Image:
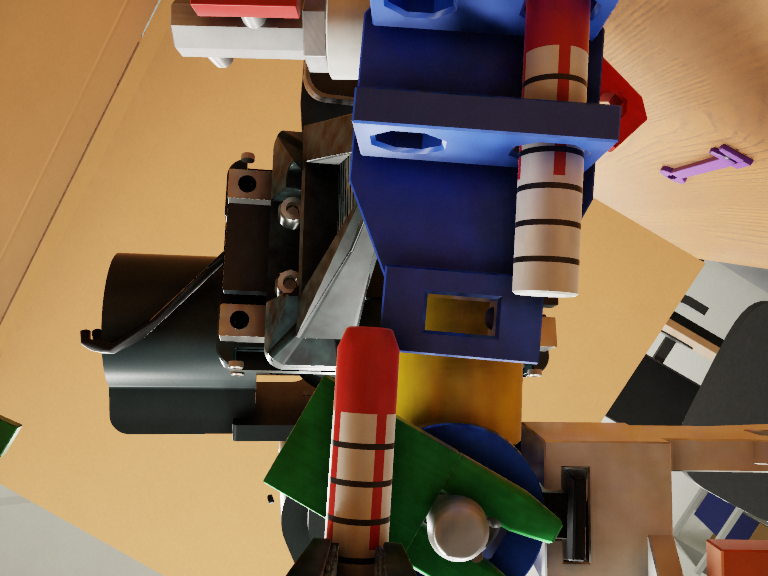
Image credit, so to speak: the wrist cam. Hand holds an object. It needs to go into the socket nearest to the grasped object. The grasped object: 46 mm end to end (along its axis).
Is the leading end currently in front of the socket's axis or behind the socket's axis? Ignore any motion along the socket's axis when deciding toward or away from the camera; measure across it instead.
Behind
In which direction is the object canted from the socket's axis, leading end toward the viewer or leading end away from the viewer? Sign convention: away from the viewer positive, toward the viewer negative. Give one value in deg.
4
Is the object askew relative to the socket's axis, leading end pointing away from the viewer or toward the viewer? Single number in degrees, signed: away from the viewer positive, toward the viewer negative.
4
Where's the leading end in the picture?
(369, 327)
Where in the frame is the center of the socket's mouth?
(408, 142)
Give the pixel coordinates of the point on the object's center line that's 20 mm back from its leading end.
(361, 468)
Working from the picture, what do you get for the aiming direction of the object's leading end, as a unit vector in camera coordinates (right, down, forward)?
[0.06, -0.99, 0.12]
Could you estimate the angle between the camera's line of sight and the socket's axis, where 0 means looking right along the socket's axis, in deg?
75
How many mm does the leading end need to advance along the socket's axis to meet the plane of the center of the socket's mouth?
27 mm
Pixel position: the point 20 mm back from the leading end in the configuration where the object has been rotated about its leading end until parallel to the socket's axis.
(359, 467)
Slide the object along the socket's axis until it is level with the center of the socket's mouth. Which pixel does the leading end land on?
(383, 146)
